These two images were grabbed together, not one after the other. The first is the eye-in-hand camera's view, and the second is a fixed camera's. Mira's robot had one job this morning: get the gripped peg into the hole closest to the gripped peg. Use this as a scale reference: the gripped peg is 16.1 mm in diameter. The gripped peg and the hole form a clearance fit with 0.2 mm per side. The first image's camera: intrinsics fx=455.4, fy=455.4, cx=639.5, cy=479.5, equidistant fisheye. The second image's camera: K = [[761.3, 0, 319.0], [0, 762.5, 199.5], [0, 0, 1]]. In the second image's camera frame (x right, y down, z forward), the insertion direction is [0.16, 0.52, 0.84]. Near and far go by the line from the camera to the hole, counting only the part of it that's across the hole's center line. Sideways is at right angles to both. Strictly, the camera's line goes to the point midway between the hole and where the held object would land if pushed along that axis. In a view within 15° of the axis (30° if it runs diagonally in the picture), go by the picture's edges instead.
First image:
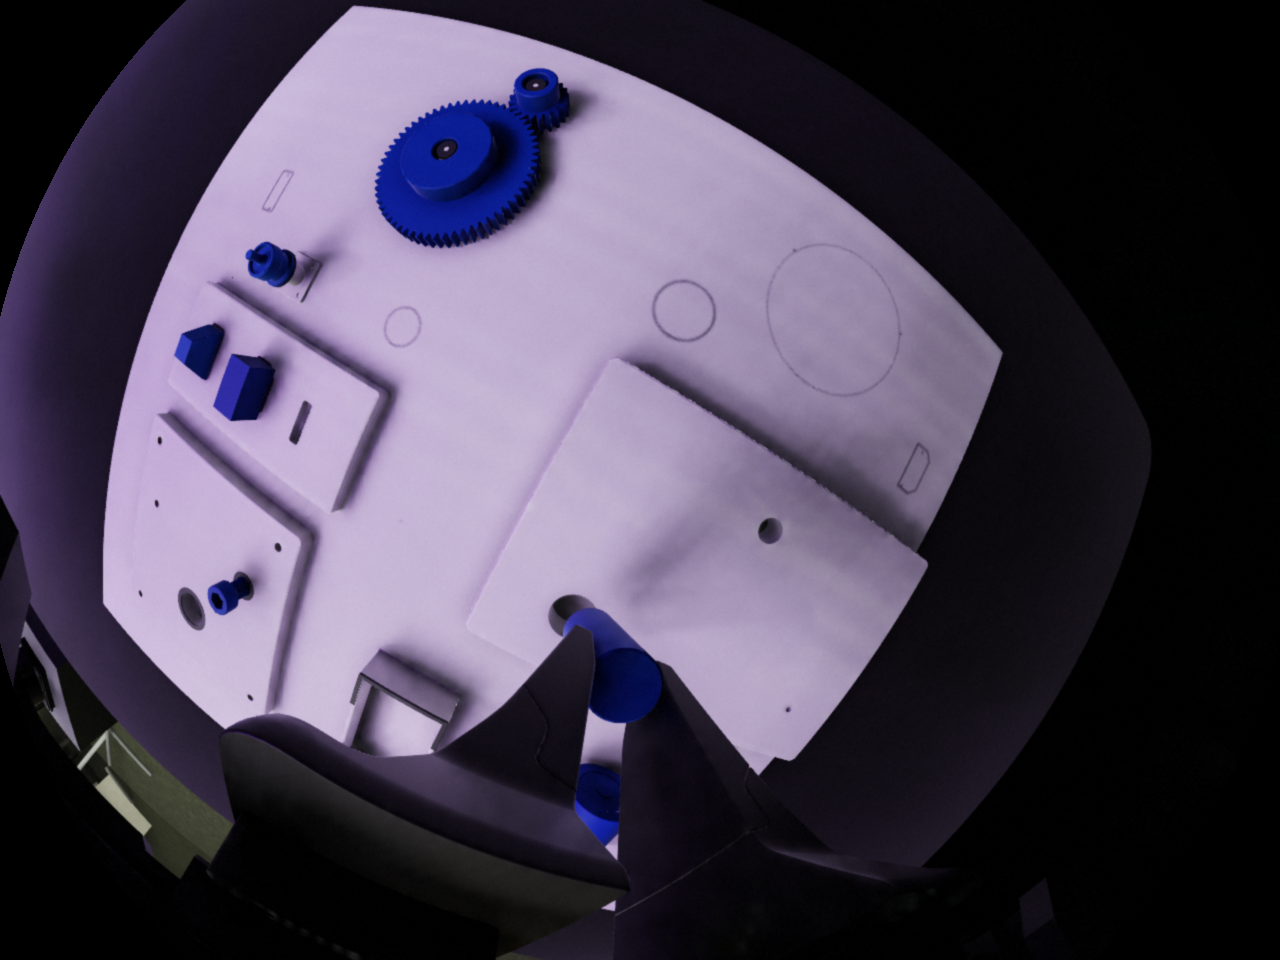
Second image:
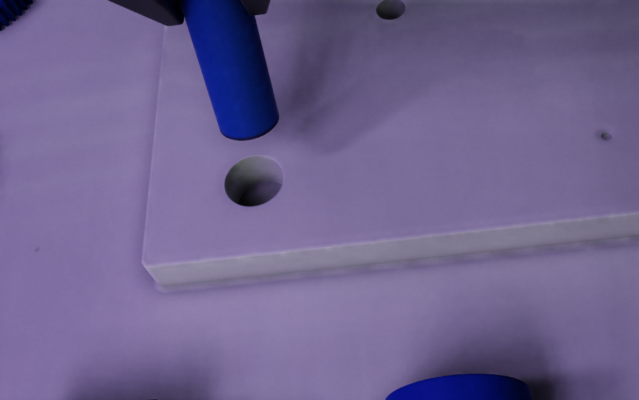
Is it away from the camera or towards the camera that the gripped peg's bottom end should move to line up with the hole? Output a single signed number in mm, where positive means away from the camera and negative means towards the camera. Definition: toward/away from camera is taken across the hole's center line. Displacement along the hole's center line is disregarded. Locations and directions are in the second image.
-4
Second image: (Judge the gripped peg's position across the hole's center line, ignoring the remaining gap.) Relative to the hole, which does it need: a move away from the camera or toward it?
toward
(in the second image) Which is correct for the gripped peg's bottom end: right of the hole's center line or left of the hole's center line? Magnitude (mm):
right, 5 mm
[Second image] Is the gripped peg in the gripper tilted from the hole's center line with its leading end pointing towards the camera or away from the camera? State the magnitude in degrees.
towards, 15.5°
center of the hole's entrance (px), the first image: [573, 617]
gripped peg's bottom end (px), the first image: [589, 633]
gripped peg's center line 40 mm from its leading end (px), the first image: [615, 673]
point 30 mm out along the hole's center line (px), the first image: [569, 662]
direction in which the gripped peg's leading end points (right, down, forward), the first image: [-0.24, 0.11, 0.96]
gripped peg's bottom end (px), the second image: [249, 122]
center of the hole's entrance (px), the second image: [253, 180]
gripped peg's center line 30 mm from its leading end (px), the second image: [221, 21]
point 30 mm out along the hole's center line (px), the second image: [225, 115]
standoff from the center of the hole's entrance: 19 mm
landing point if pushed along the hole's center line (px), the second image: [265, 162]
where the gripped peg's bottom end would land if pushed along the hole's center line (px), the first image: [590, 608]
